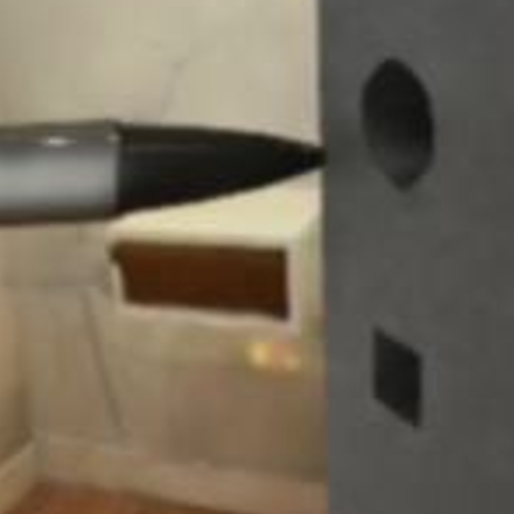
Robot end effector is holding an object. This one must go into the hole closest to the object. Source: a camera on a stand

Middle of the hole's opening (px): (396, 125)
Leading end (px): (324, 157)
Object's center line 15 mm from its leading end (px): (158, 165)
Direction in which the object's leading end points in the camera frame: [1.00, -0.05, 0.02]
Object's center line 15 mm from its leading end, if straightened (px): (169, 183)
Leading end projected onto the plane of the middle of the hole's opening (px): (408, 142)

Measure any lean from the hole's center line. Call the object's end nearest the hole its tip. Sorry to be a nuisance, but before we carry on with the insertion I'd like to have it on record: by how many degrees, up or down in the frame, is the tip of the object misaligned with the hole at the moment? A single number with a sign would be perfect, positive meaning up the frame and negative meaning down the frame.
-6.6°

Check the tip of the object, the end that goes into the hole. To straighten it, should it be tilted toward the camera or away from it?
Away from it

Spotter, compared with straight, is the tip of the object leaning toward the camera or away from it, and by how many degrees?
Toward the camera, 13.4°

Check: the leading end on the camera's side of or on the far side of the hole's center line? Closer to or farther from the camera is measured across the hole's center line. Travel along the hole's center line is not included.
Camera's side

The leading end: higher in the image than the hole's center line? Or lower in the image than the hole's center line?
Lower

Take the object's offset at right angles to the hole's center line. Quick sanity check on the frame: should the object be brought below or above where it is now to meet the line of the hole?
Above
